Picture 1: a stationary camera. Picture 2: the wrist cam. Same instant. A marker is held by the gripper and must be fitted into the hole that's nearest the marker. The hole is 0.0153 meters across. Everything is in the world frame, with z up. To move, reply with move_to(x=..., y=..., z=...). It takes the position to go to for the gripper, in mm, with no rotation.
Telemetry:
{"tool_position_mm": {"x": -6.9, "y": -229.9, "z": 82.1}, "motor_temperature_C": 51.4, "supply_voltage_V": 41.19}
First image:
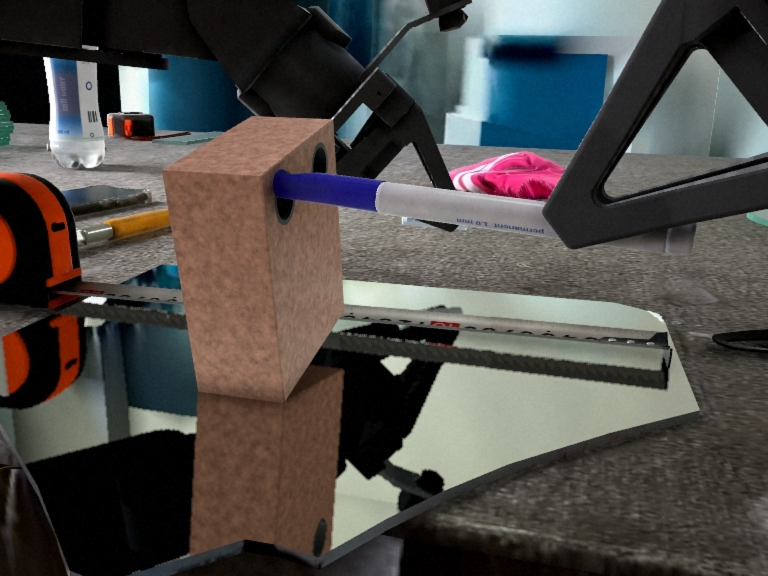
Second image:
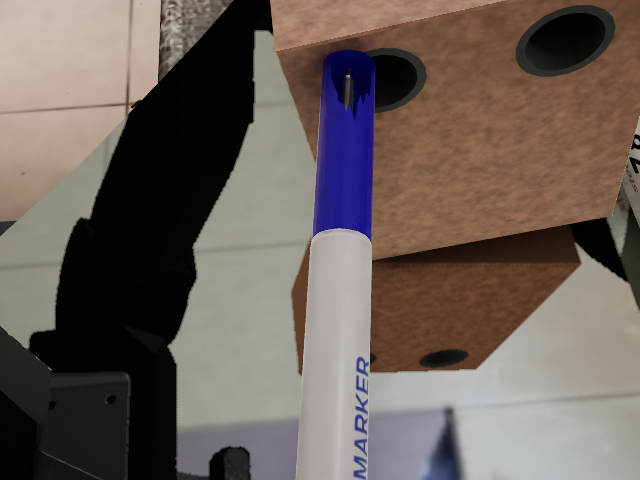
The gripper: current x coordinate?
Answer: -6.9
